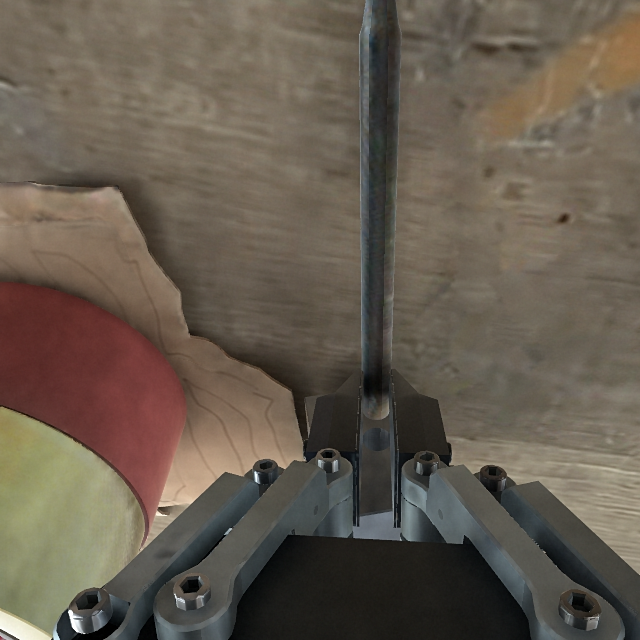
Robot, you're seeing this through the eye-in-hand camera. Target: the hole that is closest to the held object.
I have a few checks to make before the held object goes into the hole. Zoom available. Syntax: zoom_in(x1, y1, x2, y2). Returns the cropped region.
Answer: zoom_in(300, 340, 450, 490)
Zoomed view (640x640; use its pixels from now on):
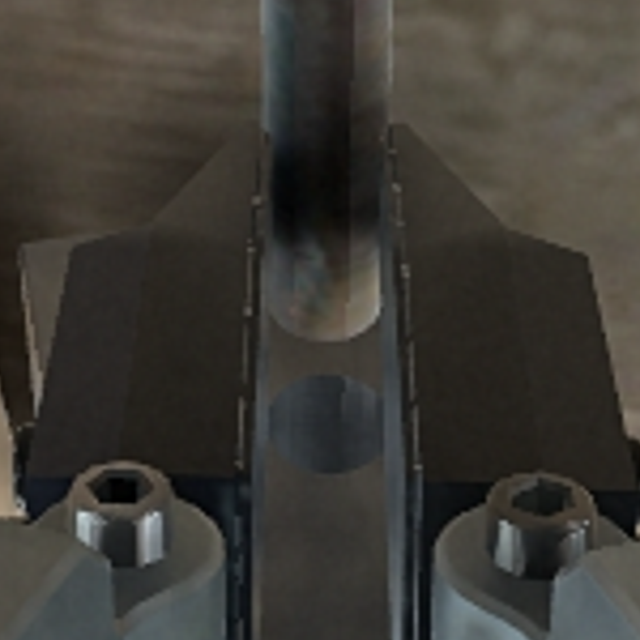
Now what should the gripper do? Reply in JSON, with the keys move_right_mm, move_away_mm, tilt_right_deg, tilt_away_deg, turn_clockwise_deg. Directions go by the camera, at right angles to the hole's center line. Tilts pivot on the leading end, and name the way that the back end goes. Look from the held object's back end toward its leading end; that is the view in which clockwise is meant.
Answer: {"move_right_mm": 0.5, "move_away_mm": -3.6, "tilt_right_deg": 0, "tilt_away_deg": -5, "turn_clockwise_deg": 0}
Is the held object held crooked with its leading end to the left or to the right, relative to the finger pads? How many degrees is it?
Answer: 0°
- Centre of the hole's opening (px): (328, 423)
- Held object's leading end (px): (324, 310)
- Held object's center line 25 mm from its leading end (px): (327, 59)
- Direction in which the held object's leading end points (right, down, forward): [0.05, 0.82, 0.58]
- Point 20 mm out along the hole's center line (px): (331, 251)
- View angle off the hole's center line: 38°
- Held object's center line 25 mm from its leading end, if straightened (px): (327, 78)
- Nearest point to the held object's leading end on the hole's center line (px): (329, 346)
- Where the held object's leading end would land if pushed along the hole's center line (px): (323, 387)
